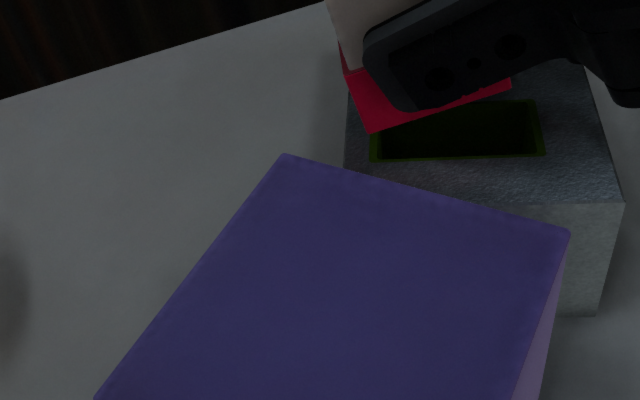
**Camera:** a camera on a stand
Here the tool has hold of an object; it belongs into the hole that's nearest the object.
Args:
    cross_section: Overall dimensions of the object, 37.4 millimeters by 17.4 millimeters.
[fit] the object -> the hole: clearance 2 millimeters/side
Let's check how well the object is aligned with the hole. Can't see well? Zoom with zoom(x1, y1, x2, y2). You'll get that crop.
zoom(210, 0, 590, 380)
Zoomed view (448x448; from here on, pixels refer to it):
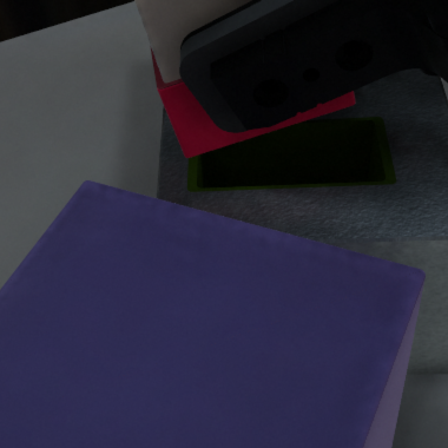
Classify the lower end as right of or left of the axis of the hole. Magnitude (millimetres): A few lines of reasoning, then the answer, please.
Lower end at [261, 108], hole at [287, 153]
Gap along the axis ≈ 13.9 mm
Pushed straight in, it lands at [262, 156]
Its miss has a component of 24.9 px left
Scale that way ≈ 4.41 px/mm
Offset = 24.9 / 4.41 = 5.6 mm
=> Left, 5.6 mm
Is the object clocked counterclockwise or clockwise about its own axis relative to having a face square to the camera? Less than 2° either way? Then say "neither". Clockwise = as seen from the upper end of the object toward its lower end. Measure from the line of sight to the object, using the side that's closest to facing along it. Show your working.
Across its lower end, its midline runs from [180, 134] to [346, 80]
Square to the camera, that would run from [180, 134] to [346, 80]
So it's rolled about 0°
=> neither
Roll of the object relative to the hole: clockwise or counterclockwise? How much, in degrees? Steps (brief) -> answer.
Across its lower end, its midline runs from [180, 134] to [346, 80]
Matched to the hole, that would run from [180, 126] to [348, 88]
So it's rolled about 8° counterclockwise
=> Counterclockwise, 8°
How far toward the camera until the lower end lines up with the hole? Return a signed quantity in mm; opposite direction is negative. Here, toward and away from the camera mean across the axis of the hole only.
-1.0
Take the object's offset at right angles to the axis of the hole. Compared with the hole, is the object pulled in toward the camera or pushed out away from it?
Pulled in
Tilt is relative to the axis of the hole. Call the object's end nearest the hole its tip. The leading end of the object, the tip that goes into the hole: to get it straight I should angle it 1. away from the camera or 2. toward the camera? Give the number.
2
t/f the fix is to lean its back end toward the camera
false
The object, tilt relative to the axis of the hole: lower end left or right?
Right
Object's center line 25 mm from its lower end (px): [232, 13]
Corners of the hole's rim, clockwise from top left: [198, 128], [373, 119], [386, 181], [196, 188]
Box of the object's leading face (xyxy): [176, 58, 357, 159]
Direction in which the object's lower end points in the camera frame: [0.34, 0.65, 0.68]
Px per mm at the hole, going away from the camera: 2.8
